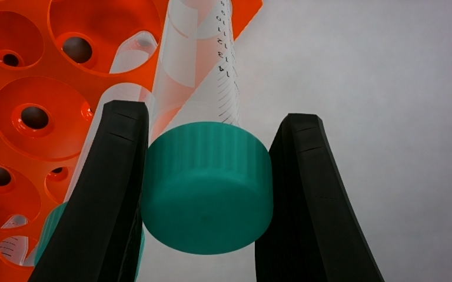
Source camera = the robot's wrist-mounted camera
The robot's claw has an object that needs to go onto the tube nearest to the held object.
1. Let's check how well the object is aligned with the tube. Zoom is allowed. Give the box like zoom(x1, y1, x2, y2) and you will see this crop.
zoom(140, 40, 350, 250)
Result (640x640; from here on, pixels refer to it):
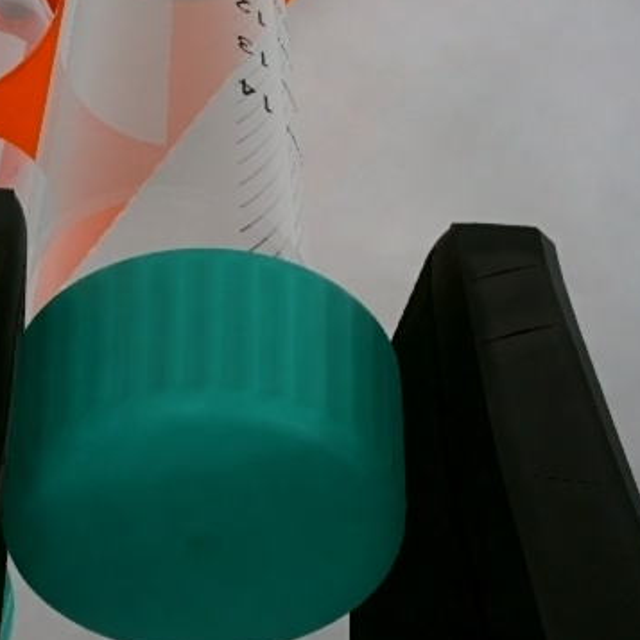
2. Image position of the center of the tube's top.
[164, 317]
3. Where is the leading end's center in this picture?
[205, 391]
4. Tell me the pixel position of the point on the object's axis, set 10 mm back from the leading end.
[204, 535]
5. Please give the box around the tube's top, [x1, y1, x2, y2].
[10, 186, 315, 436]
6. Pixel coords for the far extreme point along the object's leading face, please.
[202, 517]
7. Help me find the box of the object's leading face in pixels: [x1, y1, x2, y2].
[9, 245, 400, 516]
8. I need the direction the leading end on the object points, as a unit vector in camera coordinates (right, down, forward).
[-0.02, -0.68, 0.73]
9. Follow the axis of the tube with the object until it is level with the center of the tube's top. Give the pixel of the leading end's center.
[205, 360]
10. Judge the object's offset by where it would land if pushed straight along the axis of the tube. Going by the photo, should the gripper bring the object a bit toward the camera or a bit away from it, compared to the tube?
A bit toward the camera, 3 mm.
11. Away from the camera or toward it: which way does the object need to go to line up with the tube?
toward
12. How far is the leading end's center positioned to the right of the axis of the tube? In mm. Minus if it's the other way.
2
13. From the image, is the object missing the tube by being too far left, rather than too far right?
No
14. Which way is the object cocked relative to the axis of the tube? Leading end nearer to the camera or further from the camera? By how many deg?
Nearer, 8°
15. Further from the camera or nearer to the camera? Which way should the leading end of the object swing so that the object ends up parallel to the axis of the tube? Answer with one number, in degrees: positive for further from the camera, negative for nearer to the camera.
8
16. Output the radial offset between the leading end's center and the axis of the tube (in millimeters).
4 mm
